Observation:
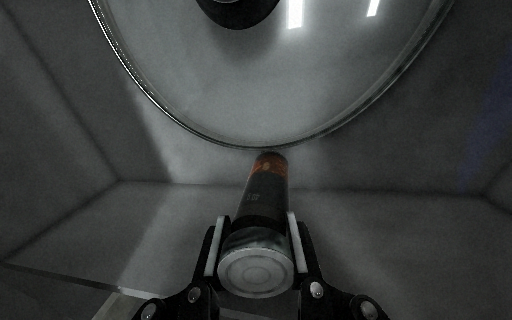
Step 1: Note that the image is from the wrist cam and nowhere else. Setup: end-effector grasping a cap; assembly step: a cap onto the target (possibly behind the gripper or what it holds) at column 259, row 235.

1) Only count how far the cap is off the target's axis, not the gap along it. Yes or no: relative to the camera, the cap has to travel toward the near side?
No
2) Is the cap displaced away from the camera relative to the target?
No
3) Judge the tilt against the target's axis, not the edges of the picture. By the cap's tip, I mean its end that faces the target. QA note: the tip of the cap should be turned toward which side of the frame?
Right
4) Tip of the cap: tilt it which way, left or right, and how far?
9° to the right
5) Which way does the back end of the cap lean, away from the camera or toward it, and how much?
Toward the camera, 8 degrees.
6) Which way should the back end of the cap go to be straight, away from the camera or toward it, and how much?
Away from the camera, 8 degrees.
